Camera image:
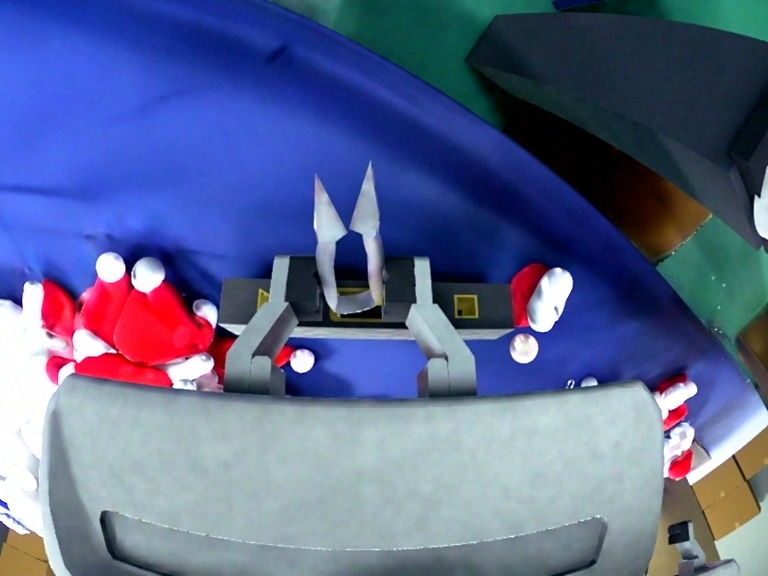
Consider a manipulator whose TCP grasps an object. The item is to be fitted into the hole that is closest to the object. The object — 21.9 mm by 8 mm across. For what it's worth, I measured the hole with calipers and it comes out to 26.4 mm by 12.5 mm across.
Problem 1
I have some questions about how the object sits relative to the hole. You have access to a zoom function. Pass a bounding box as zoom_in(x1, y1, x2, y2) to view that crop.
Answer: zoom_in(280, 210, 440, 370)
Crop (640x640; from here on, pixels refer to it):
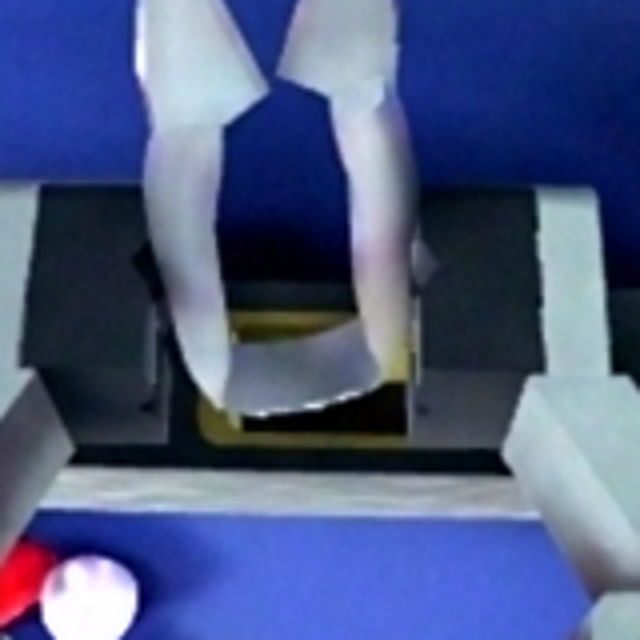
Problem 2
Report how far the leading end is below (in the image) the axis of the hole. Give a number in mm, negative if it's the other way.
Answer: +0.2
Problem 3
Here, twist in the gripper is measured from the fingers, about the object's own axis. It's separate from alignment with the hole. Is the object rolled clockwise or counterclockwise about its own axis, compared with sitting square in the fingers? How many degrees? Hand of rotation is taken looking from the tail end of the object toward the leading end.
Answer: counterclockwise, 10.9 degrees
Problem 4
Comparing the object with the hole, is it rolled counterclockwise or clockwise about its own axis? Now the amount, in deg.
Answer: counterclockwise, 11.4 degrees
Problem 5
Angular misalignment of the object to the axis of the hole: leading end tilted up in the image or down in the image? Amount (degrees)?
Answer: down, 0.6 degrees
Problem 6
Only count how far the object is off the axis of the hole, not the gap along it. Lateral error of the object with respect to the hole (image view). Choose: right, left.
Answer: Left
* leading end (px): (297, 375)
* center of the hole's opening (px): (344, 379)
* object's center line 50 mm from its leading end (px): (283, 205)
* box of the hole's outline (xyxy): [225, 324, 462, 435]
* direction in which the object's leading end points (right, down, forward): [-0.05, 0.31, 0.95]
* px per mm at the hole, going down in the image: 8.6
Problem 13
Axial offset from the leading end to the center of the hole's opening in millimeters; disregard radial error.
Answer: Can't tell exactly from nearly end-on: roughly 0 to 14 mm. A look from the side would help.
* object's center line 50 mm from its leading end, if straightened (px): (284, 211)
